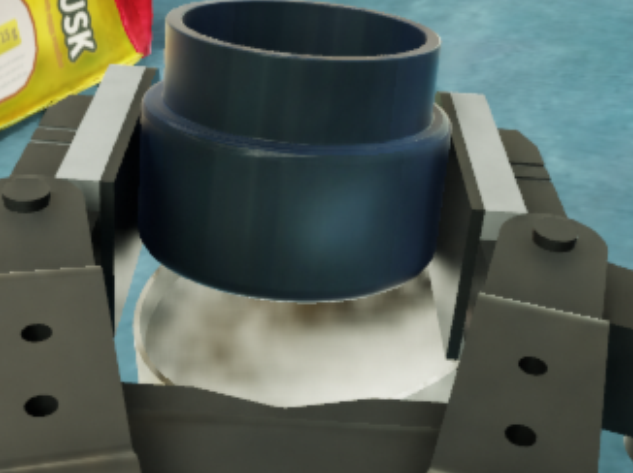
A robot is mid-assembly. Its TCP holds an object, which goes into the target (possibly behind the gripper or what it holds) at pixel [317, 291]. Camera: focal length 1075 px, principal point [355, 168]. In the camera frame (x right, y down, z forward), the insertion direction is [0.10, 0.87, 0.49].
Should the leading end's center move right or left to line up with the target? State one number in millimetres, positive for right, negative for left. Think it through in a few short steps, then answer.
Leading end at [287, 241], target at [317, 291]
Gap along the axis ≈ 9.1 mm
Pushed straight in, it lands at [295, 293]
Its miss has a component of 21.9 px left
Scale that way ≈ 6.91 px/mm
Offset = 21.9 / 6.91 = 3.2 mm
=> 3.2

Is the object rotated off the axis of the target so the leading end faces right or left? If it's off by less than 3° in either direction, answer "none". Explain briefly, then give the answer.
Leading end at [287, 241]
30 mm back along its center line: [304, 32]
If it were straight, that would be at [257, 45]
The difference has a component of 48.5 px right
At about 7.74 px/mm, that's 48.5 / 7.74 = 6.3 mm
Its top leans asin(6.3 / 30) = 12° that way, so its leading end points left
=> left

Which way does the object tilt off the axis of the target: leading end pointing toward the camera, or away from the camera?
toward
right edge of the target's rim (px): [492, 264]
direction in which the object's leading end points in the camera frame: [-0.10, 0.94, 0.33]
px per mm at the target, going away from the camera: 4.0
